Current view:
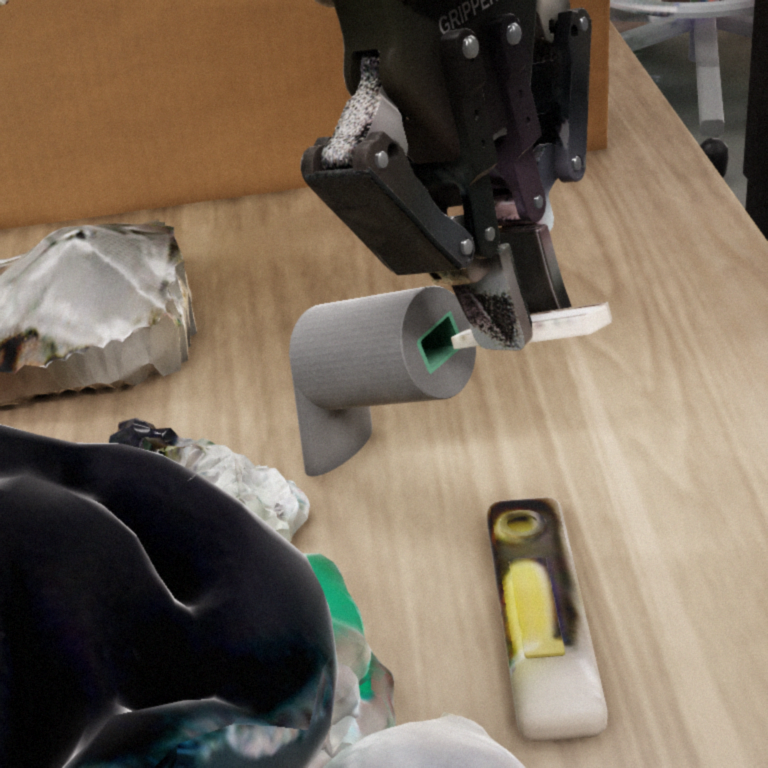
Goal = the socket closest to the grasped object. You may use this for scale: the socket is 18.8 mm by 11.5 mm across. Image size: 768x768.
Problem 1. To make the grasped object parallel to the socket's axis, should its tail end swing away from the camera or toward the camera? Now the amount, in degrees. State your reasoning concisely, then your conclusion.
Leading end at (461, 338)
50 mm back along its center line: (578, 321)
If it were straight, that would be at (578, 323)
The difference has a component of 0.5 px away from the camera
At about 1.78 px/mm, that's 0.5 / 1.78 = 0.3 mm
Its tail end leans asin(0.3 / 50) = 0° that way
=> 0°
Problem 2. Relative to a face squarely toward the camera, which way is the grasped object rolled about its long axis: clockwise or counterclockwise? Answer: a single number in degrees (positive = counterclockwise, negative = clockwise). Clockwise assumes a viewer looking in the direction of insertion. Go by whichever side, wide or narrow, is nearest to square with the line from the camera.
11
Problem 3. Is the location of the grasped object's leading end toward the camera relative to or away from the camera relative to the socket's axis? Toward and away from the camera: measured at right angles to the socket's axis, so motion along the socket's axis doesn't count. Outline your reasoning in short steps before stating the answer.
Leading end at (461, 338), socket at (440, 342)
Gap along the axis ≈ 7.5 mm
Pushed straight in, it lands at (445, 340)
Its miss has a component of 5.4 px away from the camera
Scale that way ≈ 1.84 px/mm
Offset = 5.4 / 1.84 = 2.9 mm
=> away
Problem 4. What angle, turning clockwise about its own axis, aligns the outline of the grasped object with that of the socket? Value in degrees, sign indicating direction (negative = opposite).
-11
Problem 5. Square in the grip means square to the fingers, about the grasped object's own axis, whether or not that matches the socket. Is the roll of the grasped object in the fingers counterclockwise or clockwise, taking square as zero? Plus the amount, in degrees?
clockwise, 13°
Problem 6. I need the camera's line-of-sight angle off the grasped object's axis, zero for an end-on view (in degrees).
50°
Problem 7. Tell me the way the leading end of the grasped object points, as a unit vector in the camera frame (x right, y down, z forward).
[-0.73, 0.09, 0.68]
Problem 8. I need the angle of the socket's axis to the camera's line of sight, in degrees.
49°
